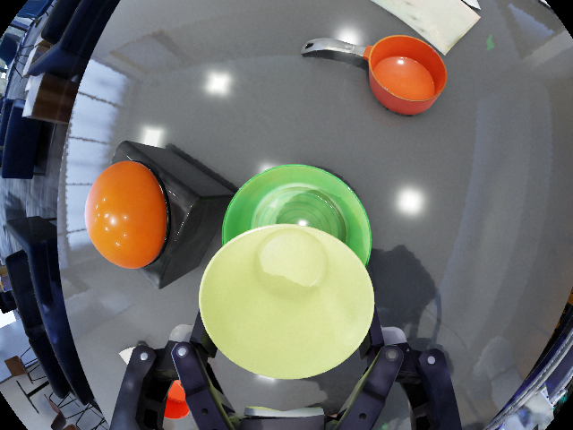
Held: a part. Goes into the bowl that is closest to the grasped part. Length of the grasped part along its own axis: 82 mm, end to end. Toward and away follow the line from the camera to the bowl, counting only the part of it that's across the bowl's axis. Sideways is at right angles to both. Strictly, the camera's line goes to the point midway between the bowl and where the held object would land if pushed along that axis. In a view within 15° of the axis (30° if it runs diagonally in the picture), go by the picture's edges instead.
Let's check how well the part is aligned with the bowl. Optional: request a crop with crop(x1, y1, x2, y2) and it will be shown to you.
crop(150, 40, 430, 320)
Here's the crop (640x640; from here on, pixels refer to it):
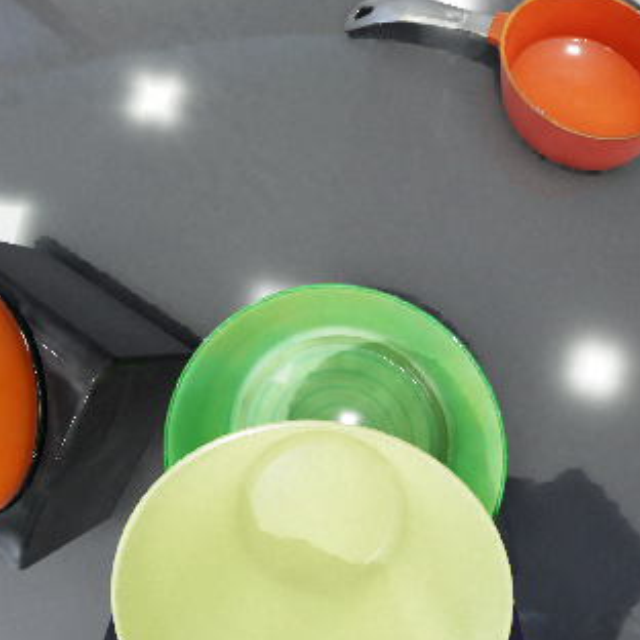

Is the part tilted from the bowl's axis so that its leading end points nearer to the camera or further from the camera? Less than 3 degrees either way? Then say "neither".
Further

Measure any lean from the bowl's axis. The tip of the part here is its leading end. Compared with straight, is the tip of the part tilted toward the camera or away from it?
The tip is tilted 5° away from the camera.

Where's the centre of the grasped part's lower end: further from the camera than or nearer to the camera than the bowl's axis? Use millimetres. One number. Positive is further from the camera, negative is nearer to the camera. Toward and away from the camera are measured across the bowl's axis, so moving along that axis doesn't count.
15.2

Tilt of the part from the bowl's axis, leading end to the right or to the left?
Left

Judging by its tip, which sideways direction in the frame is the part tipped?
Left

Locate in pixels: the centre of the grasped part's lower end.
(320, 511)

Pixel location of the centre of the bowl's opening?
(328, 462)

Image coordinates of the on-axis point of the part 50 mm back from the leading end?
(315, 566)

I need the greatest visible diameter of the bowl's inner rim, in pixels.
337 px

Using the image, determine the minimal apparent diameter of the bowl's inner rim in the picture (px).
323 px

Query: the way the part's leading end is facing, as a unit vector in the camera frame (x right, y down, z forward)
[0.04, -0.06, 1.00]

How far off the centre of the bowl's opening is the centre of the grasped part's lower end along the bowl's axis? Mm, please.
Unclear when looking along the axis: about 0 to 15 mm. A look from the side would settle it.

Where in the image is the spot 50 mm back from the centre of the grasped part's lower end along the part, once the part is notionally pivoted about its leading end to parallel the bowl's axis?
(291, 571)

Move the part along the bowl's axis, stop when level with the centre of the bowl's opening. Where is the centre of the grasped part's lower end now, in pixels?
(322, 508)

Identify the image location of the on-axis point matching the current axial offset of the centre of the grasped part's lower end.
(327, 465)
